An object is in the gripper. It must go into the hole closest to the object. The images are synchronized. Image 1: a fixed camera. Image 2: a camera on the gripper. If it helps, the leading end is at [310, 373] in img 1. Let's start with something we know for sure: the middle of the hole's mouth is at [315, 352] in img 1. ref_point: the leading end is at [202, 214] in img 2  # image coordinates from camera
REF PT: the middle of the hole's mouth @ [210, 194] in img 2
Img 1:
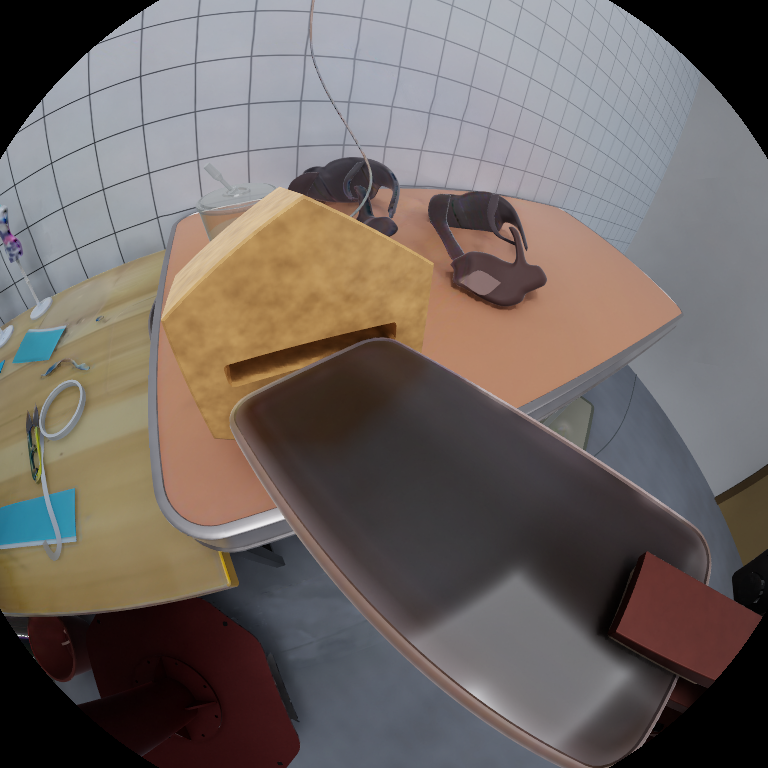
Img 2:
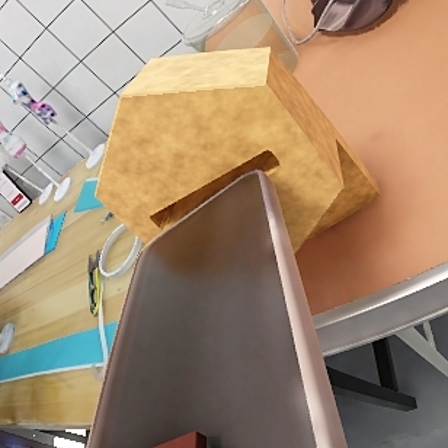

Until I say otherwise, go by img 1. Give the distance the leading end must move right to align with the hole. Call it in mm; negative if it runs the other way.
+6.1

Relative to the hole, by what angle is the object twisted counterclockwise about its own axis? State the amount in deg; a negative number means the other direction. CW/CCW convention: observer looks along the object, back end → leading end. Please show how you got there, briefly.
Across its leading end, its midline runs from [240, 408] to [370, 345]
Matched to the hole, that would run from [239, 407] to [370, 346]
So it's rolled about 1° counterclockwise
=> +1

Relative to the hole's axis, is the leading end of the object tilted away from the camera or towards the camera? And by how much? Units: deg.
Away, 1 degree

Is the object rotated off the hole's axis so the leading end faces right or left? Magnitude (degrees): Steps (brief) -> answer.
Leading end at [310, 373]
50 mm back along its center line: [391, 443]
If it were straight, that would be at [358, 467]
The difference has a component of 40.6 px right
At about 3.17 px/mm, that's 40.6 / 3.17 = 12.8 mm
Its back end leans asin(12.8 / 50) = 15° that way, so its leading end points left
=> Left, 15 degrees
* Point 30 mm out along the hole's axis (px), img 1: [339, 396]
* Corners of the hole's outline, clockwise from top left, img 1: [222, 366], [396, 321], [395, 343], [230, 388]
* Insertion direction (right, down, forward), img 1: [-0.46, -0.61, 0.65]
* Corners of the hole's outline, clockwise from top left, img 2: [148, 217], [269, 148], [283, 167], [163, 231]
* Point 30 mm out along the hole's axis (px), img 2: [199, 235]
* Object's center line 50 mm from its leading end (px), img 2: [197, 275]
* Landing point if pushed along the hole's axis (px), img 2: [205, 202]
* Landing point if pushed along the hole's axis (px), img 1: [304, 360]

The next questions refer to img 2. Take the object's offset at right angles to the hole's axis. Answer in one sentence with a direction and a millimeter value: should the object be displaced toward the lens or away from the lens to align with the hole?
It should be displaced 6.0 mm toward the lens.

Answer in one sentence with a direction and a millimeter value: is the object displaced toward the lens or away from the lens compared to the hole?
It is displaced 6.0 mm away from the lens.
